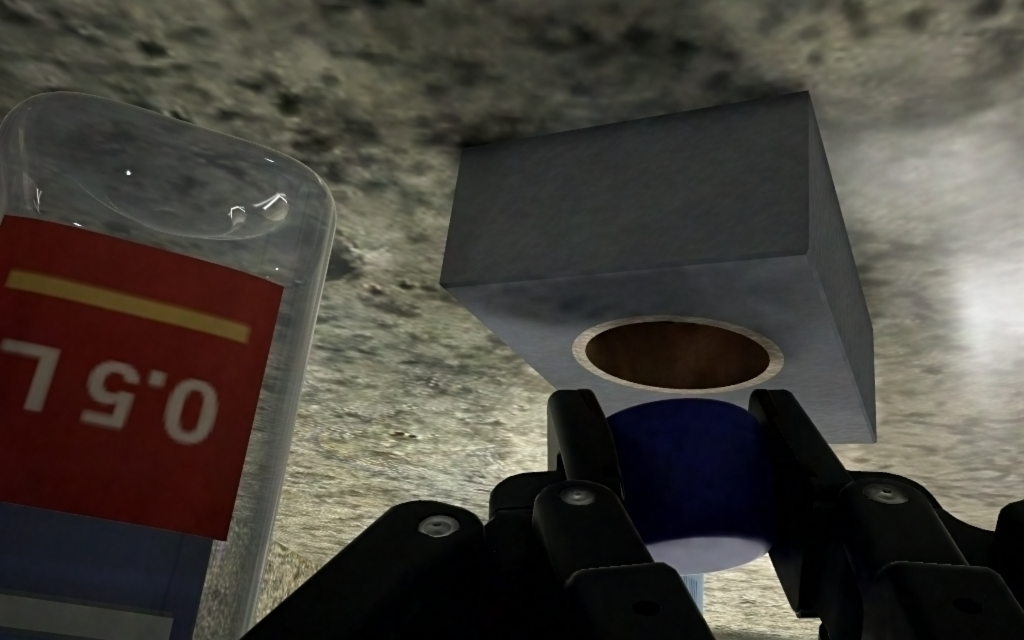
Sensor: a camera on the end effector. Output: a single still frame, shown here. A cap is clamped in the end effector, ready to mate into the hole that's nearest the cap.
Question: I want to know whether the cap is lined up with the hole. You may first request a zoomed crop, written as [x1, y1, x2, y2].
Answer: [470, 290, 800, 620]
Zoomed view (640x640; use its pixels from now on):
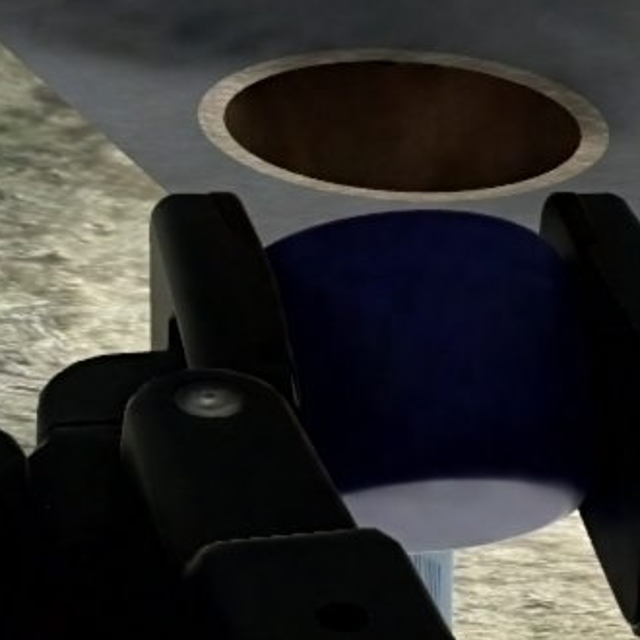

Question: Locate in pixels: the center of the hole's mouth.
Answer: (399, 132)

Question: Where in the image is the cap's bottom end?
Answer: (391, 268)

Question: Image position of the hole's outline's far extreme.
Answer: (395, 192)

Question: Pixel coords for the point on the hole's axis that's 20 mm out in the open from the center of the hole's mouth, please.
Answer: (387, 340)

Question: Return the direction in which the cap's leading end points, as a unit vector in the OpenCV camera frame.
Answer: [-0.02, -0.88, 0.47]

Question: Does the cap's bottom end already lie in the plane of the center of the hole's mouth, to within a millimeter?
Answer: no

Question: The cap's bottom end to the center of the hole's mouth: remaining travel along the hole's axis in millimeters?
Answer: 13.2 mm

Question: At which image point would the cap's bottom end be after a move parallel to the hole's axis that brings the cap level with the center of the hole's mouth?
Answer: (399, 133)

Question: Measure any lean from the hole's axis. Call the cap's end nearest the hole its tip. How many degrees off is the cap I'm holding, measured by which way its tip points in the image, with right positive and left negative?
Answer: -9°

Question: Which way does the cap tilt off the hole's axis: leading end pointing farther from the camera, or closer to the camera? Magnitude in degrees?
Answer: farther, 4 degrees

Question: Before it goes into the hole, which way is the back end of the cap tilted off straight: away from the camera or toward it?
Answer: The back end is tilted 4° toward the camera.
